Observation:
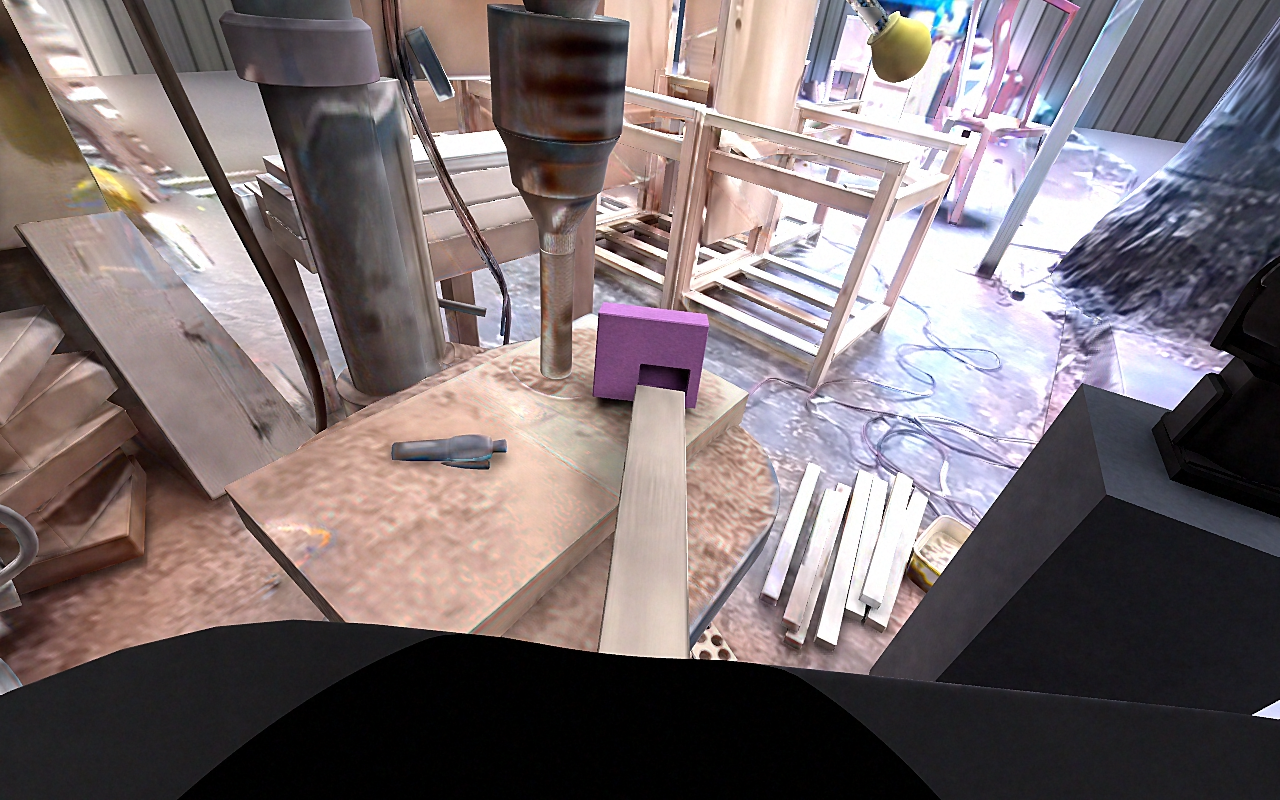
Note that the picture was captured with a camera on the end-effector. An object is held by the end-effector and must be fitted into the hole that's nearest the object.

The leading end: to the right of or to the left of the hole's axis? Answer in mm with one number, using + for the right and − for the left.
-2

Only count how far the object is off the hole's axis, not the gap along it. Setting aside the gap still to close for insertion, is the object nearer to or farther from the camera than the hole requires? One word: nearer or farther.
farther

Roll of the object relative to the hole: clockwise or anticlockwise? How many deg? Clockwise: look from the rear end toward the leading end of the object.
Clockwise, 2°

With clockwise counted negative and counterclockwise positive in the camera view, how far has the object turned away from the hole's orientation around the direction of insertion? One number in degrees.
-2°

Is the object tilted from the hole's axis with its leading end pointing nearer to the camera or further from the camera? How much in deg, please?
Nearer, 6°
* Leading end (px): (658, 399)
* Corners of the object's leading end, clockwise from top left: (635, 383), (684, 391), (680, 413), (632, 406)
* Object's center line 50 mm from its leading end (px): (654, 451)
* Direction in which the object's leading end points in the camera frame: [0.06, -0.51, 0.86]
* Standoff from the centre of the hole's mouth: 21 mm
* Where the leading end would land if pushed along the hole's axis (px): (659, 384)
